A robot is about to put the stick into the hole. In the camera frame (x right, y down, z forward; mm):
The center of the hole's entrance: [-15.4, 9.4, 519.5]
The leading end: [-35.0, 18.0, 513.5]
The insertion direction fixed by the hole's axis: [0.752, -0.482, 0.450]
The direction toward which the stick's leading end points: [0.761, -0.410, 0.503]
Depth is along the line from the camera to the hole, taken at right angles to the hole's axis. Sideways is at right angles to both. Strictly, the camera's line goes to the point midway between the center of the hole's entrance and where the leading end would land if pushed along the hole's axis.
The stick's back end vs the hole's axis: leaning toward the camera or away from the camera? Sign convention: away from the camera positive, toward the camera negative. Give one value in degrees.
-4
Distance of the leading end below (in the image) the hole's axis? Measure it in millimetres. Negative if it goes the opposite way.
-3.3
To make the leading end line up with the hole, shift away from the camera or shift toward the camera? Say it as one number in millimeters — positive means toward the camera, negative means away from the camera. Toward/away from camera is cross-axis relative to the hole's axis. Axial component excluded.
4.1
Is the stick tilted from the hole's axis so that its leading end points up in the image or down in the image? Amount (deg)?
4° down
